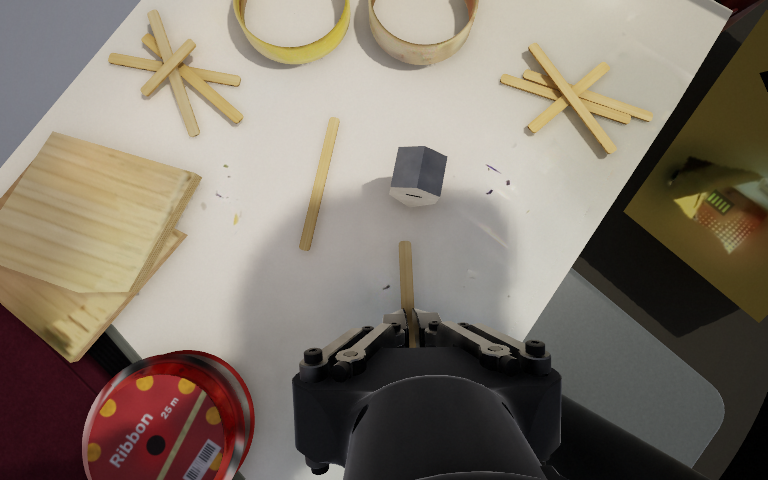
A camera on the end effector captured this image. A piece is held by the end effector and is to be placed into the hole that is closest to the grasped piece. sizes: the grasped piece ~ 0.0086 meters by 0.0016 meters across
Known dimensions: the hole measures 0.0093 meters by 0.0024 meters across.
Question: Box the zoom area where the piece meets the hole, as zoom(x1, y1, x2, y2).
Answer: zoom(360, 180, 490, 310)
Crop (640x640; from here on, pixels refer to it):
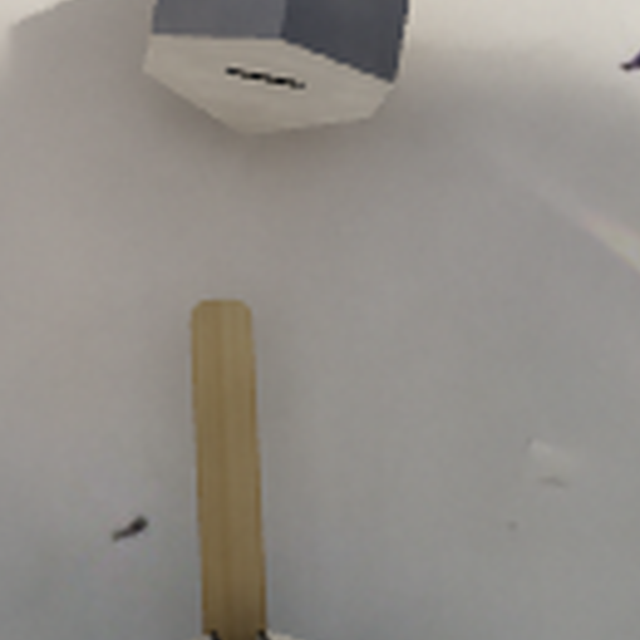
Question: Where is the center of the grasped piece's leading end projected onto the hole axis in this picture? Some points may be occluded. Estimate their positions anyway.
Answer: [221, 303]
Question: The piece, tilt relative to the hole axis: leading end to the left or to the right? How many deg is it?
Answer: Left, 13°
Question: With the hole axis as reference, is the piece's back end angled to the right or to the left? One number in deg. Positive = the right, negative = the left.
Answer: 13
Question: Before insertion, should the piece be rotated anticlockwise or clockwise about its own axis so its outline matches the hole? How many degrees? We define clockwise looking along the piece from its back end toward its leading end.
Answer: Can't tell exactly from this view: probably between 36° clockwise and 1° anticlockwise. I'd look again from closer, or from another side.
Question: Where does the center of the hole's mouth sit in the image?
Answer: [264, 78]
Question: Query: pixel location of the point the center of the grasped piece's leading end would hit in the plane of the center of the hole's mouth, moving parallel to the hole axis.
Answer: [264, 72]
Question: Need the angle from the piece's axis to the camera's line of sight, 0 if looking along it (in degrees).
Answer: 81°
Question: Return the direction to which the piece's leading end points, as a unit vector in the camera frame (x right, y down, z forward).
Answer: [-0.04, -0.99, 0.17]
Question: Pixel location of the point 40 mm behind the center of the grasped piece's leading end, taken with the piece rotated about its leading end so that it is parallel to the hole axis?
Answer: [165, 585]
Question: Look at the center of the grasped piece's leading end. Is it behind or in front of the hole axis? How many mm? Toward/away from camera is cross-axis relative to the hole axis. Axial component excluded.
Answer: Unclear from this view: somewhere between 6.0 mm in front and 5.0 mm behind. I'd look again from closer, or from another side.
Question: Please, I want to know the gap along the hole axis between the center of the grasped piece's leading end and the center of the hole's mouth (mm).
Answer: 33.2 mm
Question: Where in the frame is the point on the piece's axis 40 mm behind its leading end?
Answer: [233, 591]
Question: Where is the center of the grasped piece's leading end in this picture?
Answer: [220, 300]
